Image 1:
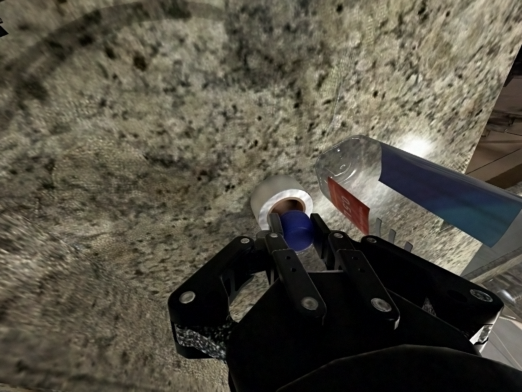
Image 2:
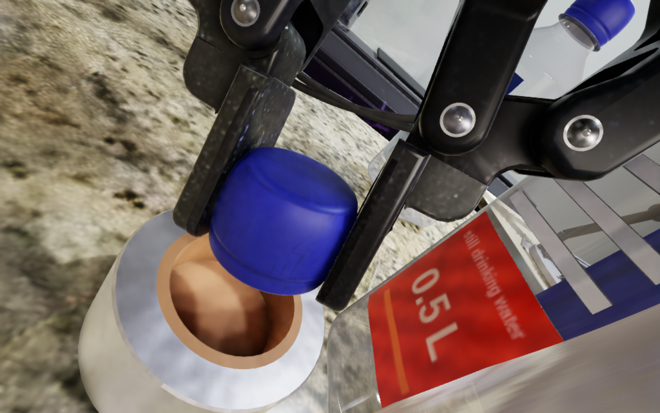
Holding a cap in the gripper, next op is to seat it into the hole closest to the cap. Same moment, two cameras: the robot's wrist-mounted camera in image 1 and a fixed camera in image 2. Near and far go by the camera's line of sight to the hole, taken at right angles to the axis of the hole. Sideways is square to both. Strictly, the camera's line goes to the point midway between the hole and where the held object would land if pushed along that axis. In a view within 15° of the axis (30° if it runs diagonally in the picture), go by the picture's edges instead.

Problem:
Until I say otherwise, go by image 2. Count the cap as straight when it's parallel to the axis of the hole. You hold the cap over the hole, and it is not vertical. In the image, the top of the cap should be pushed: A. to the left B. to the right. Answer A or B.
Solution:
B
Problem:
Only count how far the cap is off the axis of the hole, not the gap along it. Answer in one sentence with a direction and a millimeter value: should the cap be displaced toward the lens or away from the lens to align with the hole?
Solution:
It should be displaced 2 mm toward the lens.
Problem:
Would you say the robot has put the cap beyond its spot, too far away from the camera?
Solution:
Yes
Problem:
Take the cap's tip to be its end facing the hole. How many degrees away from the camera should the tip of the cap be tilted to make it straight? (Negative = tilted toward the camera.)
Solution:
4°
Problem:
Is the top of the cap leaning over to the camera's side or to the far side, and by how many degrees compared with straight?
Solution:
To the far side, 4 degrees.
